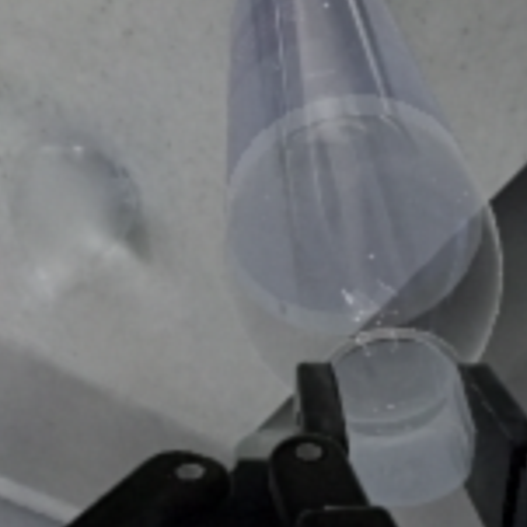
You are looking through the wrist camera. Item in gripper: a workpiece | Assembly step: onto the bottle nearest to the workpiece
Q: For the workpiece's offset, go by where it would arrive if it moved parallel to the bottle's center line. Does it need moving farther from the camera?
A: Yes.

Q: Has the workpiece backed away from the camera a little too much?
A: No

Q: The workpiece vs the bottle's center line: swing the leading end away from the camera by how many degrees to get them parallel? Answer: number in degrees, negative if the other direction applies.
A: 1

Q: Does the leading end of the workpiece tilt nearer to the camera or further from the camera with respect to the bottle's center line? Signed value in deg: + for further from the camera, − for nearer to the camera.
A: -1
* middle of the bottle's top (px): x=389, y=394
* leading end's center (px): x=390, y=394
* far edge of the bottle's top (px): x=401, y=447
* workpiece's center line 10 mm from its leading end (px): x=397, y=430
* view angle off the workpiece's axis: 45 deg
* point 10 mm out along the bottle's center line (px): x=396, y=428
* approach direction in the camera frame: [-0.03, -0.57, 0.82]
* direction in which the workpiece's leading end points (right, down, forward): [-0.01, -0.59, 0.81]
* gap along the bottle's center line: 1.9 mm
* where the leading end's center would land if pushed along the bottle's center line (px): x=389, y=388
